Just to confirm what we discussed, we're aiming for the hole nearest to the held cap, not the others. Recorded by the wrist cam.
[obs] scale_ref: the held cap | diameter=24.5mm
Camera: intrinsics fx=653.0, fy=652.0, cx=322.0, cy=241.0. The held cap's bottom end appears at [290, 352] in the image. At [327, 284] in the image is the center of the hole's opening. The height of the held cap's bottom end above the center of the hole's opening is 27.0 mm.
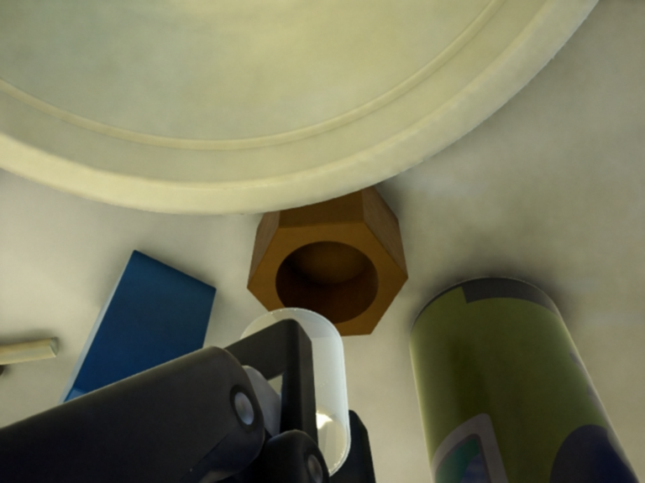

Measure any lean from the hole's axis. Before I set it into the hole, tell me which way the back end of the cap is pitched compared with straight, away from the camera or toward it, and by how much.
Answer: Toward the camera by 8°
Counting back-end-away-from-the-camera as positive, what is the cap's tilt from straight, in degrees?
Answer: -8 degrees
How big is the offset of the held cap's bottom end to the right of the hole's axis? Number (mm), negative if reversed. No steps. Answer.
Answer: -8
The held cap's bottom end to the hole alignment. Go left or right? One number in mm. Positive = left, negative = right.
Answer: -8
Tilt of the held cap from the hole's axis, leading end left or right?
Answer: Left
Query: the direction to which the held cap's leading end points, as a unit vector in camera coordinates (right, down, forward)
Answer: [-0.07, -0.42, 0.91]
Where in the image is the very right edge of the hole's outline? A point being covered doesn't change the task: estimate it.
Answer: [378, 286]
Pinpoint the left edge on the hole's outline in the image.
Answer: [275, 282]
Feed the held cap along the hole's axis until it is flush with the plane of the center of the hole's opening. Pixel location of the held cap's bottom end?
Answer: [295, 283]
